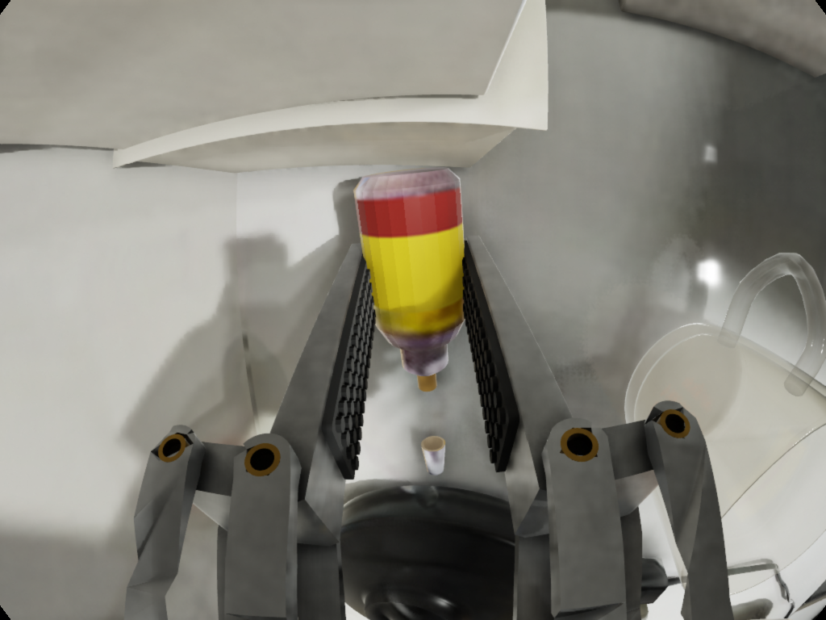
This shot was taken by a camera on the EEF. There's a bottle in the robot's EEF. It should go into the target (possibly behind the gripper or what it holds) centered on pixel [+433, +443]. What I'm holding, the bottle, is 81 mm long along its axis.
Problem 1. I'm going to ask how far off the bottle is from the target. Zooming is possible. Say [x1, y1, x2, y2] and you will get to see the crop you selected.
[320, 280, 510, 470]
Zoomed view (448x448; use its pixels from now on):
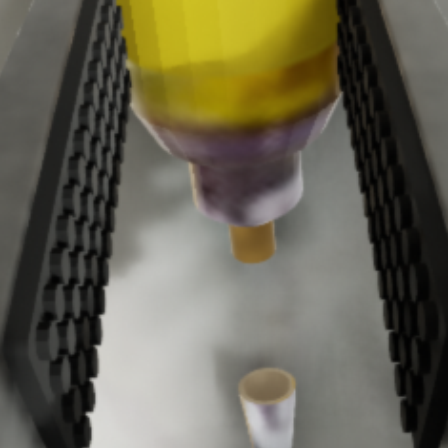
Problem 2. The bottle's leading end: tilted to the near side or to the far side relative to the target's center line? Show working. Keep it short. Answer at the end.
Leading end at x=253, y=249
30 mm back along its center line: x=237, y=91
If it were straight, that would be at x=238, y=80
The difference has a component of 8.7 px to the near side
At about 2.19 px/mm, that's 8.7 / 2.19 = 4.0 mm
Its tail end leans asin(4.0 / 30) = 8° that way, so its leading end points to the far side
Answer: far side
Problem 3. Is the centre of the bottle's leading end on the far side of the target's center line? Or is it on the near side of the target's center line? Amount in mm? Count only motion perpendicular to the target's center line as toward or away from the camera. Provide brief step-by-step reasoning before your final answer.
Leading end at x=253, y=249, target at x=267, y=386
Gap along the axis ≈ 30.0 mm
Pushed straight in, it lands at x=265, y=385
Its miss has a component of 0.5 px to the far side
Scale that way ≈ 3.41 px/mm
Offset = 0.5 / 3.41 = 0.1 mm
Answer: far side, 0.1 mm
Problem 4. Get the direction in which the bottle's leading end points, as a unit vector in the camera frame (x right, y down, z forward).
[0.10, 0.90, 0.43]
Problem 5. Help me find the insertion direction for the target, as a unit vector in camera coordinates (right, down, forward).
[0.10, 0.95, 0.31]
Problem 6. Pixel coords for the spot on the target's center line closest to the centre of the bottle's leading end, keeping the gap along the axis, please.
x=255, y=249
